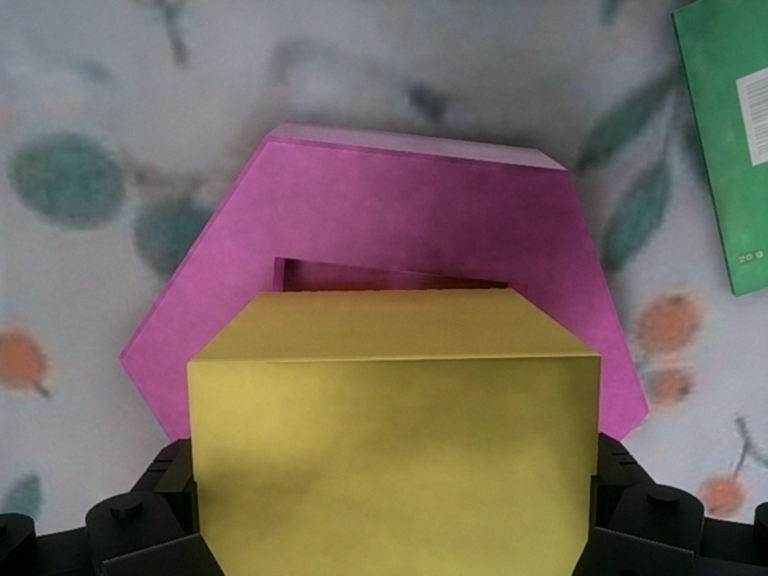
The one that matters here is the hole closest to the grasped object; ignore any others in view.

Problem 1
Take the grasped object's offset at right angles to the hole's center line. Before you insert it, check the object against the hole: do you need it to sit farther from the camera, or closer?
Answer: Closer
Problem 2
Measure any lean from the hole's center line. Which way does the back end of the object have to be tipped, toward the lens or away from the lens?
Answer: Away from the lens
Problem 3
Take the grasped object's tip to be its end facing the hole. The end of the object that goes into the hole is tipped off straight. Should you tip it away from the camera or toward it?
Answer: toward
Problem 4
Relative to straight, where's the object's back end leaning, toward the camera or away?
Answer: It's leaning toward the camera.
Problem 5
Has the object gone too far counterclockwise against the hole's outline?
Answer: Yes
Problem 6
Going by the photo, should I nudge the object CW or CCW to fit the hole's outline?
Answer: Nudge it 7° CW.
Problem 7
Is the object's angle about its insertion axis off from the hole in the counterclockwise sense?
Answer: Yes.
